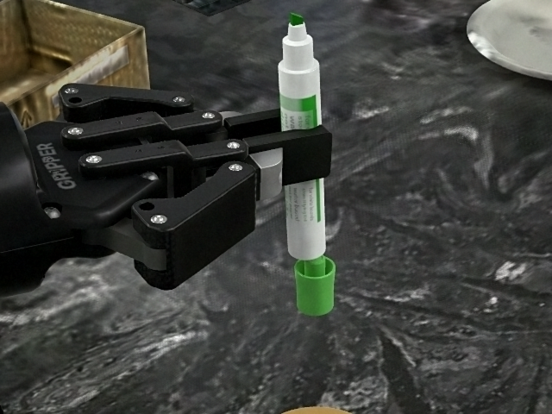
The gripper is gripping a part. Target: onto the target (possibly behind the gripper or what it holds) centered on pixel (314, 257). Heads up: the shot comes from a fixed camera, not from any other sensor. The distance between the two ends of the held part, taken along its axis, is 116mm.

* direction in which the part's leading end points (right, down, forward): [0.05, 0.84, 0.54]
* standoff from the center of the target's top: 6.3 mm
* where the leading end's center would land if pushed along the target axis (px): (307, 261)
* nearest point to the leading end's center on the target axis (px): (314, 246)
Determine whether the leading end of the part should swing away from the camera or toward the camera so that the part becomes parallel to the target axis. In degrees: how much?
0 deg
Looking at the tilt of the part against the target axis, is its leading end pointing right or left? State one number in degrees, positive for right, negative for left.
1
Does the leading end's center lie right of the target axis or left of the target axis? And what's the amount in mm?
left, 3.5 mm
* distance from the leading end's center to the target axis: 4.5 mm
